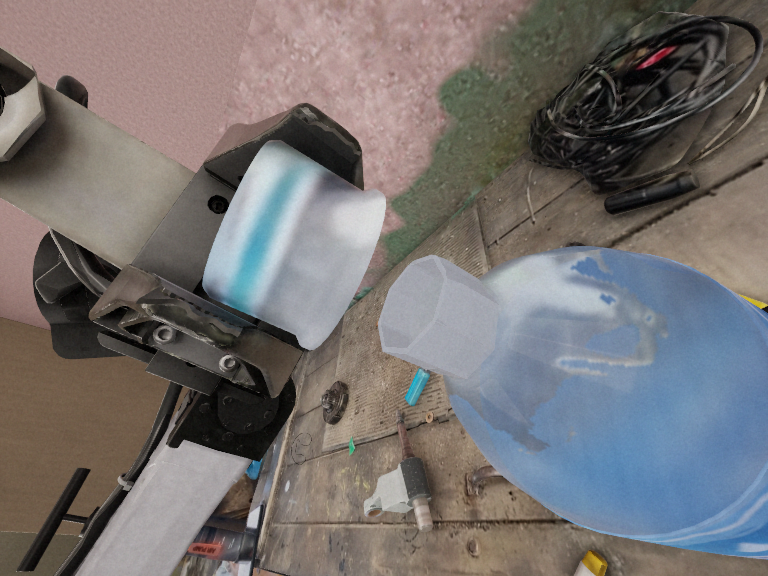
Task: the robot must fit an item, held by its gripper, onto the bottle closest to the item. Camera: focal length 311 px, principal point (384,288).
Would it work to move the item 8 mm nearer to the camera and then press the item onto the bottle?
Not yet. That move goes the wrong way. Swing the item's back end 4.6 deg nearer to the camera, pivoting on its leading end. Shift the item 8 mm further from the camera. Then slide it straight on.
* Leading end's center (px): (341,269)
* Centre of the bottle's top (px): (407,303)
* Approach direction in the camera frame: [0.81, 0.40, 0.43]
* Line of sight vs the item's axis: 77.8 deg
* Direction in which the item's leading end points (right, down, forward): [0.85, 0.39, 0.35]
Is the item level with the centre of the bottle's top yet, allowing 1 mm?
No
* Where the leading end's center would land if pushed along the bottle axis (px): (423,309)
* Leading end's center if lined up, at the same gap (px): (332,266)
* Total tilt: 4.8 deg
